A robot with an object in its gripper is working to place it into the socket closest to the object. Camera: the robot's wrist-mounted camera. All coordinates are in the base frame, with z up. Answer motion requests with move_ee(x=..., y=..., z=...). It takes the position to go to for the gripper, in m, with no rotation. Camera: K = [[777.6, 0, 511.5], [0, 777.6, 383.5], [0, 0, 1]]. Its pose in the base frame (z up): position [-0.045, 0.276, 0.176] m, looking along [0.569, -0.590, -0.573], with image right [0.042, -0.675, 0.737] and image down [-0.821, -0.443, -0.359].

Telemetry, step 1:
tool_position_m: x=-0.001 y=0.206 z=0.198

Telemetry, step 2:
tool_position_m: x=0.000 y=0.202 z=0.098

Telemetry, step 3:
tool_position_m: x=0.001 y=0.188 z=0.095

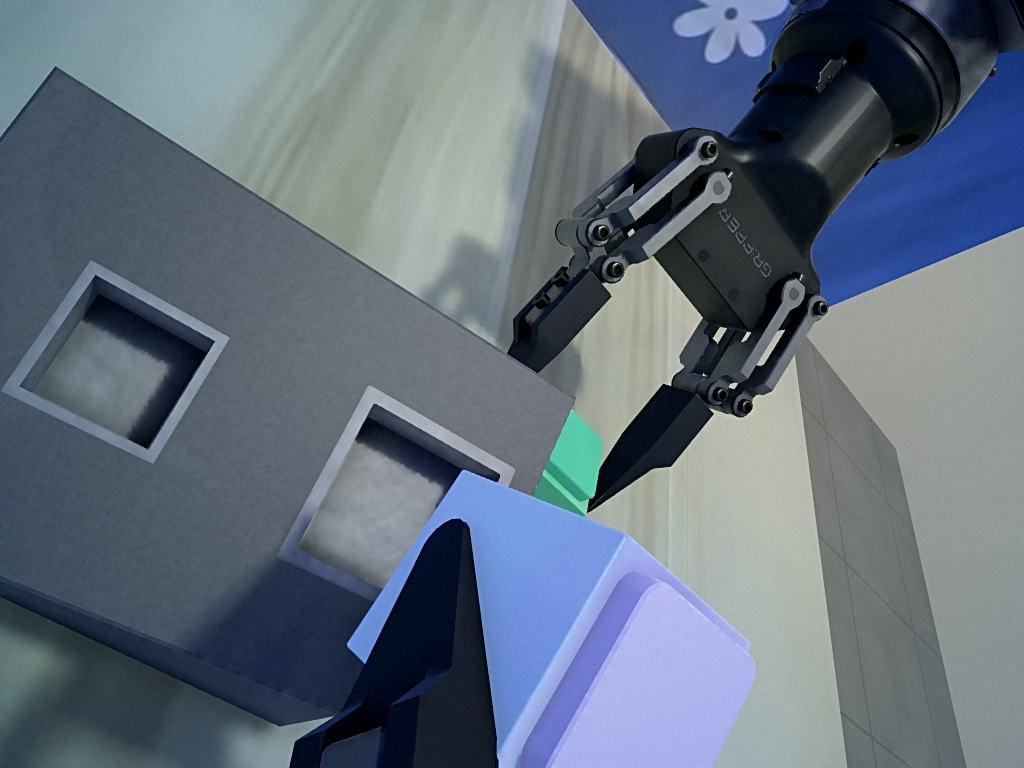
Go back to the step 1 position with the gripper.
move_ee(x=-0.001, y=0.206, z=0.198)
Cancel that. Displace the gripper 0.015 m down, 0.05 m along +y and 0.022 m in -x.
move_ee(x=-0.021, y=0.238, z=0.080)
